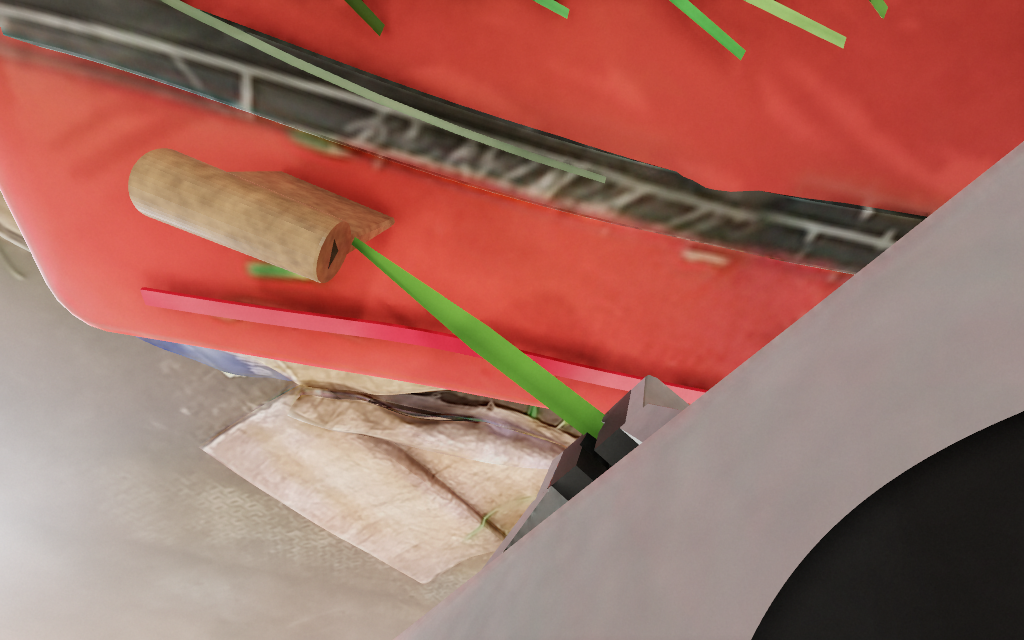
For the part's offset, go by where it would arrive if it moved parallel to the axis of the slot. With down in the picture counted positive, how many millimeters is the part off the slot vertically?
-4.3 mm
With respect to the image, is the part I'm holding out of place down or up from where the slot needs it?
up
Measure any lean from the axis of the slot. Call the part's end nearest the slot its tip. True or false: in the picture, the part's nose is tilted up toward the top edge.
True
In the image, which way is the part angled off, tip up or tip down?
Tip up
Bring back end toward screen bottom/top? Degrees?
Toward screen top, 15°
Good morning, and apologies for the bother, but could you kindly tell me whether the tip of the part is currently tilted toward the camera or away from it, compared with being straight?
Away
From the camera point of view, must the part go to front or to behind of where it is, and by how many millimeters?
To front, 2.2 mm
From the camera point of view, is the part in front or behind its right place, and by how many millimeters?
Behind, 2.2 mm
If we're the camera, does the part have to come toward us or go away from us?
toward us
